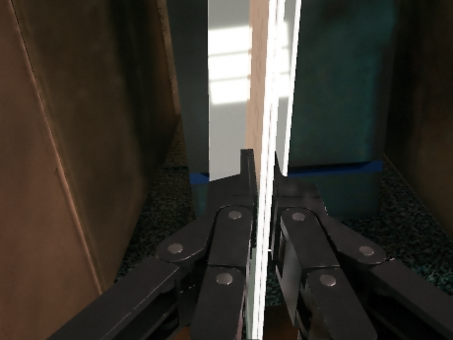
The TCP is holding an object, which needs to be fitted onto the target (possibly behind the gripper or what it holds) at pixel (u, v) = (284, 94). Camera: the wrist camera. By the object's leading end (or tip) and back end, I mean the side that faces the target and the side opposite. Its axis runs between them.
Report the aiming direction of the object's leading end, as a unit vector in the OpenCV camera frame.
[0.01, -0.45, 0.90]
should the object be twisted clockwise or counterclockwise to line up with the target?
counterclockwise
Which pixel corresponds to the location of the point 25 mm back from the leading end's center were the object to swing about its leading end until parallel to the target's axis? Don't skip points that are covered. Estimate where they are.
(252, 105)
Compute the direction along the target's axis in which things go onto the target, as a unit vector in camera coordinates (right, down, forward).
[0.00, -0.48, 0.88]
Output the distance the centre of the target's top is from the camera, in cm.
31.3 cm
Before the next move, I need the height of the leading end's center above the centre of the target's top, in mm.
80.3
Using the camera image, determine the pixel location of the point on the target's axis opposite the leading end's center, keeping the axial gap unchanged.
(299, 134)
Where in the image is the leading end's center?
(251, 91)
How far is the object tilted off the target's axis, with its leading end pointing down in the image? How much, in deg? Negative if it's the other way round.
+2
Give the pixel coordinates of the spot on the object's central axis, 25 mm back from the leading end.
(252, 103)
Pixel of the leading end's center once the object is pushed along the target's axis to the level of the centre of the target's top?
(247, 60)
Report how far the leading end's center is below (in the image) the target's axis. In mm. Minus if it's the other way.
-24.2
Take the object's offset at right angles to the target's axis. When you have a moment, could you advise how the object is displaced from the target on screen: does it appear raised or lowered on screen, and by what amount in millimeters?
Raised, 24.2 mm
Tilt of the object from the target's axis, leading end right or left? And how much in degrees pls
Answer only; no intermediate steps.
0 deg
